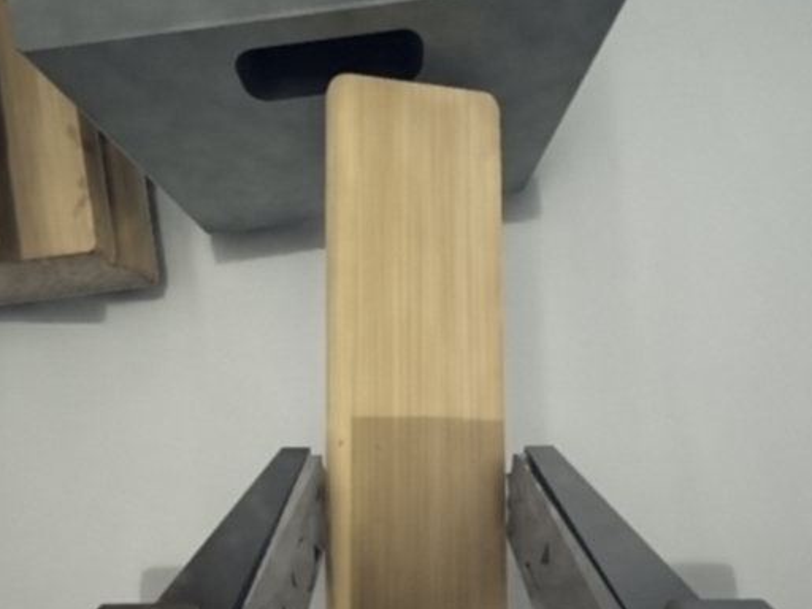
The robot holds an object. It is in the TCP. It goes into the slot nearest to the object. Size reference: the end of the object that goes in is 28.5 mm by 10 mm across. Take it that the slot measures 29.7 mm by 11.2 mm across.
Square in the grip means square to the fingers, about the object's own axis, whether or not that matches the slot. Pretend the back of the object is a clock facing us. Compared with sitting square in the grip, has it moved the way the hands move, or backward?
It has moved the way the hands move, 10°.

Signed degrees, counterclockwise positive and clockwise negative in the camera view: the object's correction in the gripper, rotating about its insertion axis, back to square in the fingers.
10°

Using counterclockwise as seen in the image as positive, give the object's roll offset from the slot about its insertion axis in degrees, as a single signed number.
-10

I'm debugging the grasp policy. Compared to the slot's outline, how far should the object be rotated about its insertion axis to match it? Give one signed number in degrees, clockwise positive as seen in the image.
-10°

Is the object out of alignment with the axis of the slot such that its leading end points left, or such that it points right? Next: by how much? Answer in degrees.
right, 7°

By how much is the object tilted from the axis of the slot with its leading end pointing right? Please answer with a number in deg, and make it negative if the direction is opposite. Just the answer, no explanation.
7

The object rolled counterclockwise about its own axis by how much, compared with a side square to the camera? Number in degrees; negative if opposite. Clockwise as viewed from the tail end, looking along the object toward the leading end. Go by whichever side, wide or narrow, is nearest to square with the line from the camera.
-11

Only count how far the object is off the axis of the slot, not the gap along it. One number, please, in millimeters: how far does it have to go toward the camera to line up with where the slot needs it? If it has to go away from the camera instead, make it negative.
+3.0 mm

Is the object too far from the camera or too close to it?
Too far from the camera, by 3.0 mm.

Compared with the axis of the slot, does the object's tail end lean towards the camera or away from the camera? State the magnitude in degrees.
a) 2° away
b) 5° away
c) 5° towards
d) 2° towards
c

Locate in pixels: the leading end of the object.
x=413, y=102

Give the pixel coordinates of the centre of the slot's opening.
x=331, y=67

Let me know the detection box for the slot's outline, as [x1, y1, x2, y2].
[236, 29, 424, 101]

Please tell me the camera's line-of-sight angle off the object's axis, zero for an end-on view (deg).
51°

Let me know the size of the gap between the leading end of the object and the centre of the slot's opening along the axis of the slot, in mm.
5.4 mm

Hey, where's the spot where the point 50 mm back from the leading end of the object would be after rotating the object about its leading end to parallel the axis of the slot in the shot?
x=452, y=401

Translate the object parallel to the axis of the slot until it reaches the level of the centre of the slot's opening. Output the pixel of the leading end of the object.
x=408, y=69

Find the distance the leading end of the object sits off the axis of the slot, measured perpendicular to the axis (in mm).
12.7 mm
